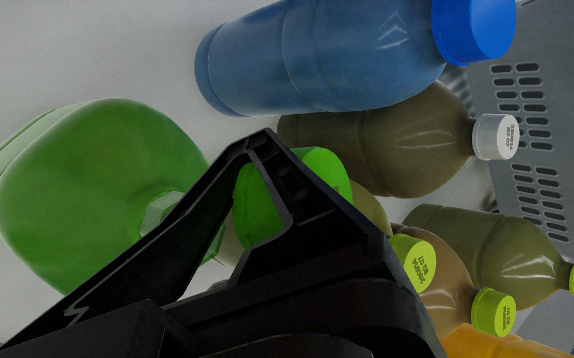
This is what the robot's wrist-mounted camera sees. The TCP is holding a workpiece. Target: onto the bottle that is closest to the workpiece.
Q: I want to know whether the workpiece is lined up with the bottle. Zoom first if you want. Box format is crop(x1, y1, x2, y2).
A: crop(80, 10, 390, 320)
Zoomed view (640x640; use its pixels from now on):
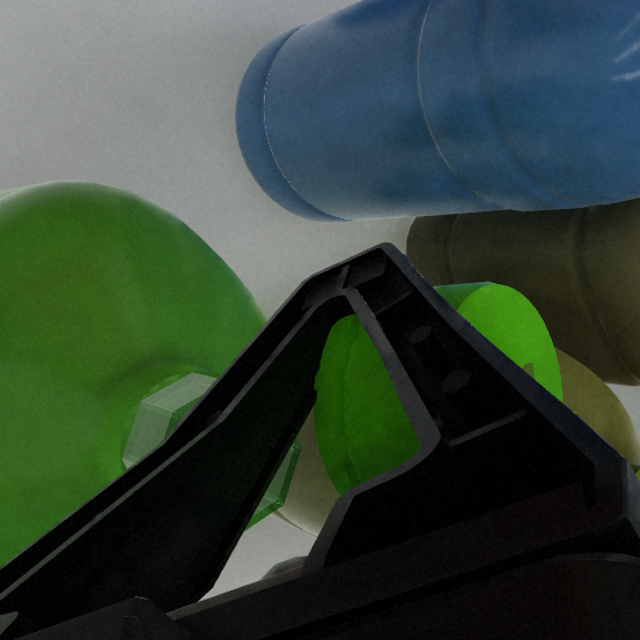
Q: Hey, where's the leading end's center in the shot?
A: (396, 404)
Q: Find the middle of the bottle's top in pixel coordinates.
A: (230, 460)
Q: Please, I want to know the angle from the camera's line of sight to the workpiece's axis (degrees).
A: 51 deg
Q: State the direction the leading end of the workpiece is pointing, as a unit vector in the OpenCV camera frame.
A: [-0.80, 0.06, 0.60]
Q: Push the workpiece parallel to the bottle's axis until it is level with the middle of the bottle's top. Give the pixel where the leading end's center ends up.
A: (277, 379)
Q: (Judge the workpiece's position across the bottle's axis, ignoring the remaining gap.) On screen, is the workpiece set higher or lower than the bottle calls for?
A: higher
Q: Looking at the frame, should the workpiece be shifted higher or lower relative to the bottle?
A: Lower
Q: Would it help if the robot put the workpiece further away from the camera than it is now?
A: No
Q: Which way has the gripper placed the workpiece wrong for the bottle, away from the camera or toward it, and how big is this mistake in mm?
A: Away from the camera, 4 mm.
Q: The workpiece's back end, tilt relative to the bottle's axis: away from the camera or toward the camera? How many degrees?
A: away, 13 deg
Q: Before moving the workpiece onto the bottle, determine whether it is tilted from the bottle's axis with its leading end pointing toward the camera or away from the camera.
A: toward
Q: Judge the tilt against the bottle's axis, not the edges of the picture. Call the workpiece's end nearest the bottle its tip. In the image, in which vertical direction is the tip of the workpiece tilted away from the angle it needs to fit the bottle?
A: Down
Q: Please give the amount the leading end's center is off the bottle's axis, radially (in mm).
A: 15 mm
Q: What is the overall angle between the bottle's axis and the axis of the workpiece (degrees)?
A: 18 deg
